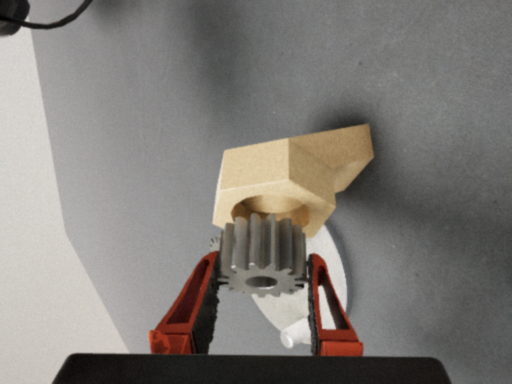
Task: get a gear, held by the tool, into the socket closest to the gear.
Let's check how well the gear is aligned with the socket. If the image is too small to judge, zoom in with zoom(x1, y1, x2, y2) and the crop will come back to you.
zoom(180, 160, 350, 330)
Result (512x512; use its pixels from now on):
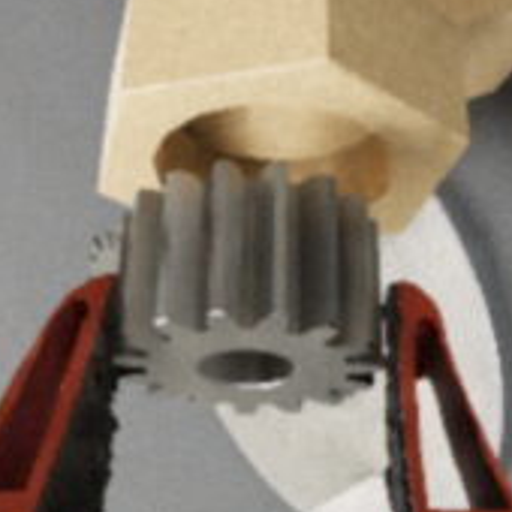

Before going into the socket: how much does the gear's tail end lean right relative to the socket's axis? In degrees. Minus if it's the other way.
0

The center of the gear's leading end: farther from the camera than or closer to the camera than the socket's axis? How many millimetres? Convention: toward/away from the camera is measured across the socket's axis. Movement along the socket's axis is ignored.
closer, 4.4 mm

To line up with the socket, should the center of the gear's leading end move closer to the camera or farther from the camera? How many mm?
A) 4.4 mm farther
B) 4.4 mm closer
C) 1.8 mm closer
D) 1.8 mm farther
A

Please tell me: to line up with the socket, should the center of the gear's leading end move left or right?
right

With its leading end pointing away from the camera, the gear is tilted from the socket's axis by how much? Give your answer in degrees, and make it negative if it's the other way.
+1

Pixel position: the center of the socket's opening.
(274, 170)

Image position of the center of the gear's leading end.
(250, 225)

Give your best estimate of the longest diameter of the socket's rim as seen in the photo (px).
245 px

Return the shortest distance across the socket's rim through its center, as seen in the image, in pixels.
123 px

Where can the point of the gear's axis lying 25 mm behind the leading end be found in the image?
(246, 368)

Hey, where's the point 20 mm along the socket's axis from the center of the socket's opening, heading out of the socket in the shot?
(272, 274)

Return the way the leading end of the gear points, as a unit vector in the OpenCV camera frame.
[0.04, -0.82, 0.57]

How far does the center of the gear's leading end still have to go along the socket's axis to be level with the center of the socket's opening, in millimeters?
13.3 mm

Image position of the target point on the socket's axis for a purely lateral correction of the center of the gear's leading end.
(273, 237)

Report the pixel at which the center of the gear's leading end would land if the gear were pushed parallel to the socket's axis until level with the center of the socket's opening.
(252, 157)
